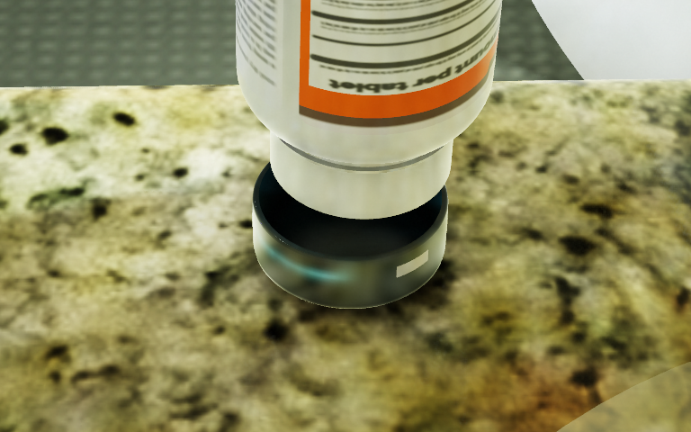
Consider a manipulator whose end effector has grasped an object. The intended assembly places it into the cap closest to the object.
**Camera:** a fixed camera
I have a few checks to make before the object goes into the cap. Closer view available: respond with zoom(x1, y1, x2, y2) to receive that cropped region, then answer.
zoom(160, 0, 590, 430)
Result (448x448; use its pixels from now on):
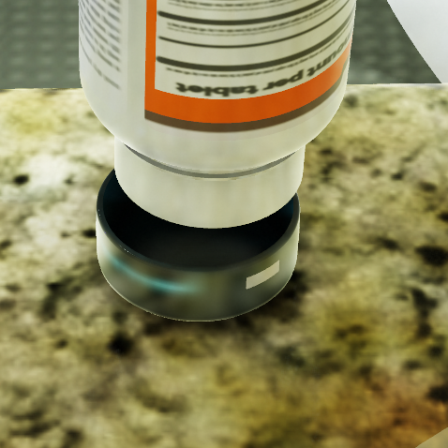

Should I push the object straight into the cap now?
No. Move the object 1.9 mm to the left and 5.4 mm nearer to the camera. Then push it straight in.
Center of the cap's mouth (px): (198, 202)
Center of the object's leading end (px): (208, 164)
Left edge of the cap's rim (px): (102, 200)
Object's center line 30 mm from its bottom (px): (214, 41)
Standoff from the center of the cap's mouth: 5.3 mm
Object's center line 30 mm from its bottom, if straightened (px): (212, 40)
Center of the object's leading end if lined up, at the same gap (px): (198, 182)
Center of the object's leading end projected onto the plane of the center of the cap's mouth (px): (208, 185)
